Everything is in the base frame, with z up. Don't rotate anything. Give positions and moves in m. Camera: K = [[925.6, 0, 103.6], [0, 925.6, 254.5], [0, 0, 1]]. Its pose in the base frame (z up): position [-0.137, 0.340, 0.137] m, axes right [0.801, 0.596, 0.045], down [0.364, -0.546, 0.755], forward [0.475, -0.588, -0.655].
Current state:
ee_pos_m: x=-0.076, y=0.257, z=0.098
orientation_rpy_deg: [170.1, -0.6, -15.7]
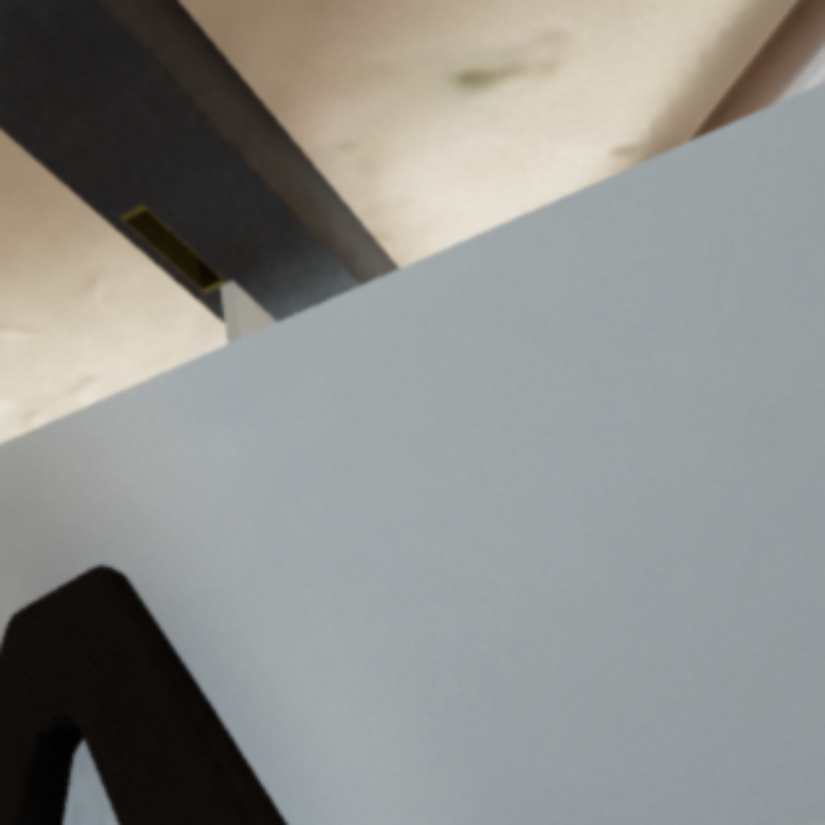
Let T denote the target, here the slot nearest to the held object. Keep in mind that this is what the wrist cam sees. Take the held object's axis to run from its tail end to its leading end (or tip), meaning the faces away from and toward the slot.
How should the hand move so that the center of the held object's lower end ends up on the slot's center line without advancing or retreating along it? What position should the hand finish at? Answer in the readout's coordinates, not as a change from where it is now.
x=-0.090, y=0.252, z=0.098
